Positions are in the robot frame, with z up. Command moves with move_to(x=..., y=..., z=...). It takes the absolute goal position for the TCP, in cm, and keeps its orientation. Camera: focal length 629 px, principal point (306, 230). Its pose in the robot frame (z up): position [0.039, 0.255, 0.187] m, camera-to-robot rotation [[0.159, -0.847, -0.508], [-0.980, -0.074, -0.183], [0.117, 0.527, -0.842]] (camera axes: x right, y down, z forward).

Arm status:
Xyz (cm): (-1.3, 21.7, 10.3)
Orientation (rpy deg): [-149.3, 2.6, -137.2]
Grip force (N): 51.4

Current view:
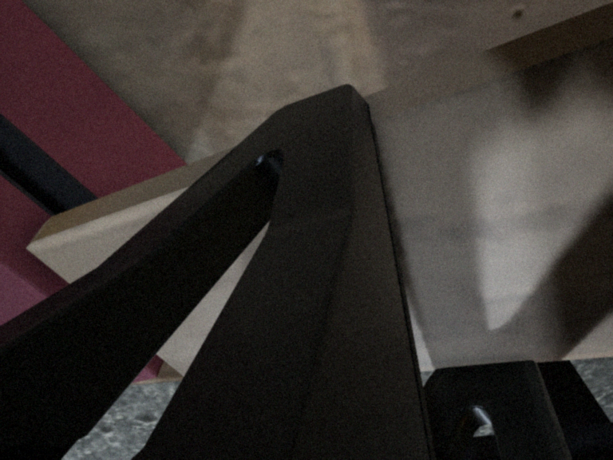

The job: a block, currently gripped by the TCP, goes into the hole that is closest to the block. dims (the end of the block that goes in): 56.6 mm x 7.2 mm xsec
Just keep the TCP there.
move_to(x=-1.3, y=21.7, z=10.3)
